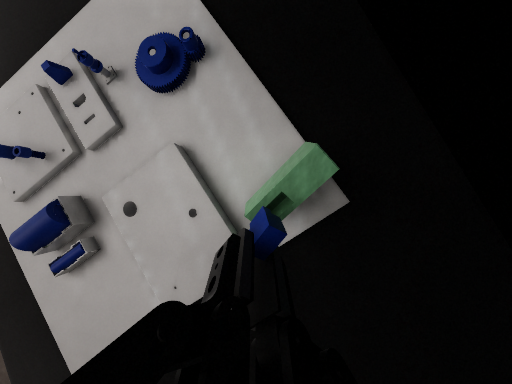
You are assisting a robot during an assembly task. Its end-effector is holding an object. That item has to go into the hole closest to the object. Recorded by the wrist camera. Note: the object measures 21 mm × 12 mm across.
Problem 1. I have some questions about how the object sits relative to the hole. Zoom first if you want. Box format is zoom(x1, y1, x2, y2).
zoom(200, 160, 320, 280)
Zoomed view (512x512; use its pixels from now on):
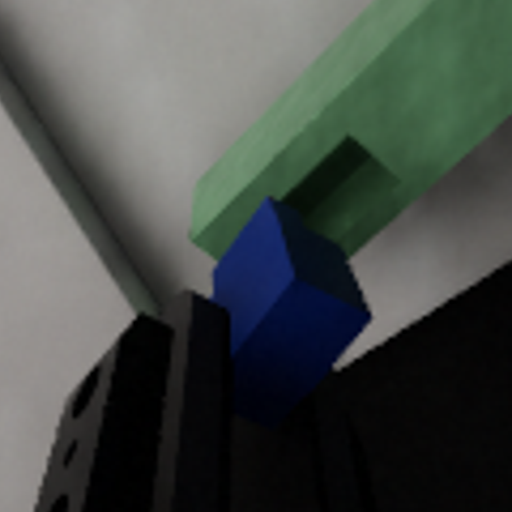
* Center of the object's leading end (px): (259, 244)
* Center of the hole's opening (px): (329, 201)
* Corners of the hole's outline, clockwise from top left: (258, 220), (348, 133), (401, 181), (311, 263)
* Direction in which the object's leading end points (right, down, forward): [-0.09, -0.38, 0.92]
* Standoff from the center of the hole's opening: 10 mm
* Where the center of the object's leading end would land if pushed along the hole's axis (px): (256, 216)
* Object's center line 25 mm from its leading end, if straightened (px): (268, 349)
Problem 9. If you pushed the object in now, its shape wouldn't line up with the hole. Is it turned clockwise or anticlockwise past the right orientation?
It's turned anticlockwise past it.
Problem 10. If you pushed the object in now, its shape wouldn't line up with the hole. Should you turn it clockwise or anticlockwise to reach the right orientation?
Turn it clockwise.
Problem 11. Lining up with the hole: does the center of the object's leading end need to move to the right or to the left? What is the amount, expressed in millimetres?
Right, 13 mm
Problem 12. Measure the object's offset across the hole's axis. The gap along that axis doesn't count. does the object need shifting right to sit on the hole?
yes
